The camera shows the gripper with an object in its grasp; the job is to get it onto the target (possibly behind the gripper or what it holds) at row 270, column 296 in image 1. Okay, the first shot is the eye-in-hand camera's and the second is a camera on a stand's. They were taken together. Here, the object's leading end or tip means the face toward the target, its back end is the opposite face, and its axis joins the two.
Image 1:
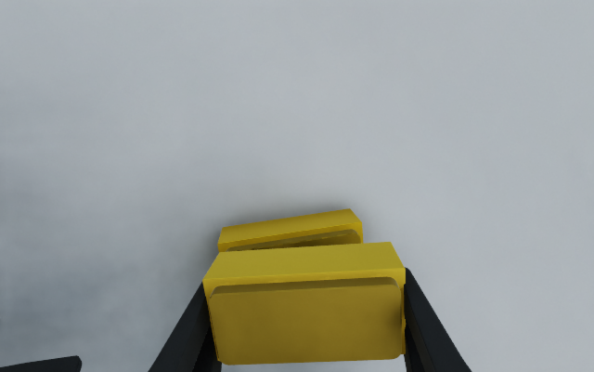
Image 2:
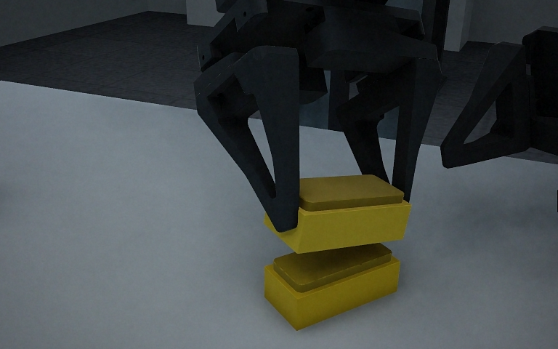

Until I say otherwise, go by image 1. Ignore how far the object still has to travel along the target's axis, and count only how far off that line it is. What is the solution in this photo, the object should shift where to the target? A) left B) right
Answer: A

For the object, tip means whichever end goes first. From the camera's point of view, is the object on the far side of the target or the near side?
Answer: The near side

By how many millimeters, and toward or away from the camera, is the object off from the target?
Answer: 2 mm toward the camera.

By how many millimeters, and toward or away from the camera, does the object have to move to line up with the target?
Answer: 2 mm away from the camera.

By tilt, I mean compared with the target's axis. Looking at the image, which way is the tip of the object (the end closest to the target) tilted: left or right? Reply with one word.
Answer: right

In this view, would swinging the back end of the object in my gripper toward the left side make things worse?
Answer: Yes
